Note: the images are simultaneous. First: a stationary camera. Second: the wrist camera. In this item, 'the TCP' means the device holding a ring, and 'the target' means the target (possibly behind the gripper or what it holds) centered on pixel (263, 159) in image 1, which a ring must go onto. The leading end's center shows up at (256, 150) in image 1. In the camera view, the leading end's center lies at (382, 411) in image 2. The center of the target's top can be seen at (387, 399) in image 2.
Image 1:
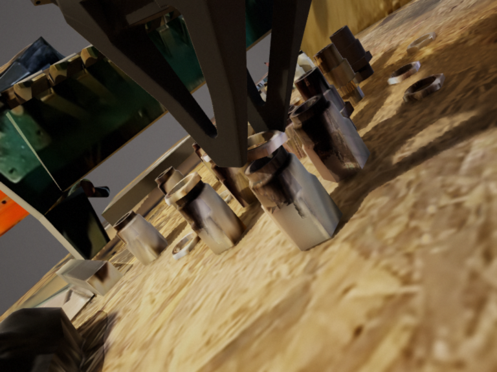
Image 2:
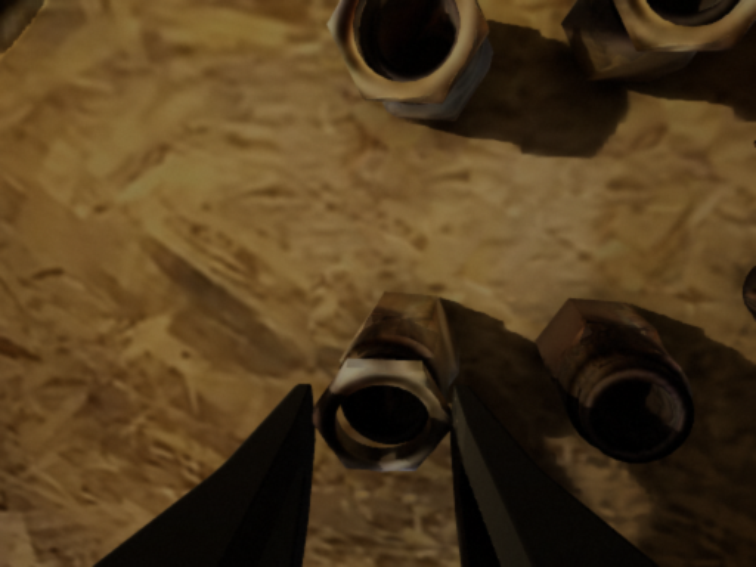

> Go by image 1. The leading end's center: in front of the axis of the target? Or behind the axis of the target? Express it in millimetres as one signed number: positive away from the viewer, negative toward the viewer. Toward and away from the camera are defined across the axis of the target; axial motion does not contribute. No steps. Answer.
-0.4
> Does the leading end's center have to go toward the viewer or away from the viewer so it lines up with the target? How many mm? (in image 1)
Away, 0.4 mm
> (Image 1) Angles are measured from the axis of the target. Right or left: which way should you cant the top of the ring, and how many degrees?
Left, 14 degrees
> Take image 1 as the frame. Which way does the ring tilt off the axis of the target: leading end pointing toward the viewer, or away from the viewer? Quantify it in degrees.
Away, 3°
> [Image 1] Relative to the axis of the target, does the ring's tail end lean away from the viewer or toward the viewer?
Toward
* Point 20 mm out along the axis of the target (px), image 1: (235, 123)
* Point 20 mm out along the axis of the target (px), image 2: (372, 446)
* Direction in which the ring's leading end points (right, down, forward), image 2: [0.02, -0.43, 0.90]
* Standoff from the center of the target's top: 5.3 mm
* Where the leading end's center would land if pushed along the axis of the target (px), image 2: (386, 400)
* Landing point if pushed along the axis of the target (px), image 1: (263, 159)
